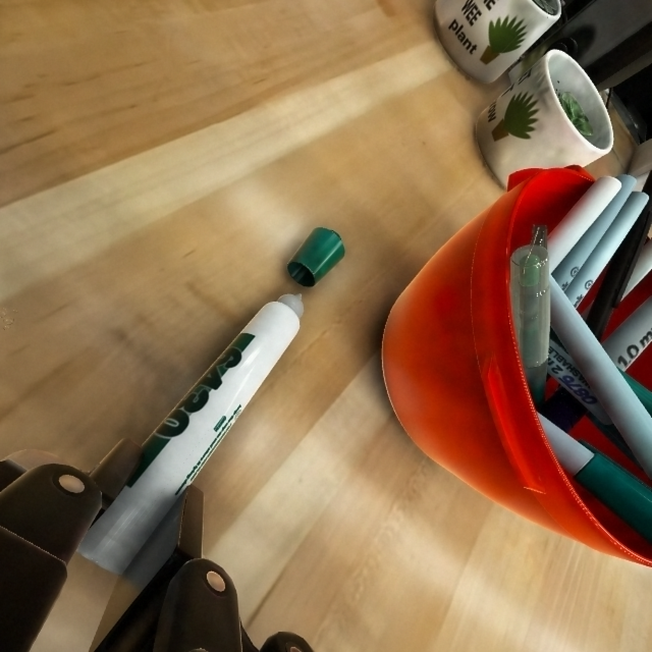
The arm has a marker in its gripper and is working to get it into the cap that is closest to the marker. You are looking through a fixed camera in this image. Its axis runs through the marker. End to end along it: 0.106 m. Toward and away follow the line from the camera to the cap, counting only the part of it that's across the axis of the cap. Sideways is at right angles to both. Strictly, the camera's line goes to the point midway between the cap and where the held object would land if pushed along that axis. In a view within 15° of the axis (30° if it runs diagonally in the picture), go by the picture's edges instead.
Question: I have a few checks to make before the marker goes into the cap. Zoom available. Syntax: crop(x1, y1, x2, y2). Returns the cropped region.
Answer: crop(230, 260, 360, 390)
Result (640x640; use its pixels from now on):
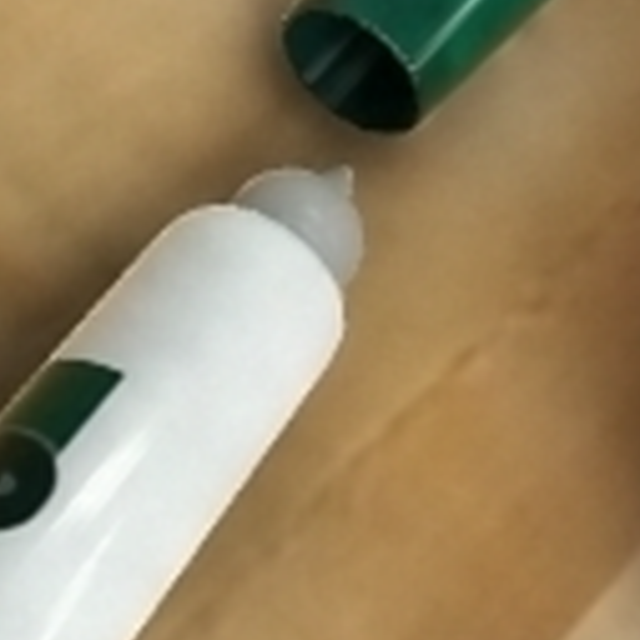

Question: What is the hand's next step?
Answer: Swing the marker's back end 10° away from the camera, pivoting on its leading end. Move the marker 5.3 mm left and 3.5 mm toward the camera. Then guide it straight in.

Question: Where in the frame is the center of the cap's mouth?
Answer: (351, 73)

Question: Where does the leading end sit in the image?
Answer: (346, 170)

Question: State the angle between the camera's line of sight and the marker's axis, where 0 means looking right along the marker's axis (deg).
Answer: 50°

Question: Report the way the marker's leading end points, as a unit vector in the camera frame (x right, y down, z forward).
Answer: [0.43, -0.66, 0.62]

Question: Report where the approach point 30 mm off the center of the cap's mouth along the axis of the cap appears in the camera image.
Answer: (141, 311)

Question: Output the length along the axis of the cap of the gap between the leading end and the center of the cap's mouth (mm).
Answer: 5.9 mm

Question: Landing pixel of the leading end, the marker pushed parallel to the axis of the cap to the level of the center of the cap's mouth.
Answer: (382, 127)

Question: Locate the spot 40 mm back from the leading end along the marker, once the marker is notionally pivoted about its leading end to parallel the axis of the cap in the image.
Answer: (57, 512)
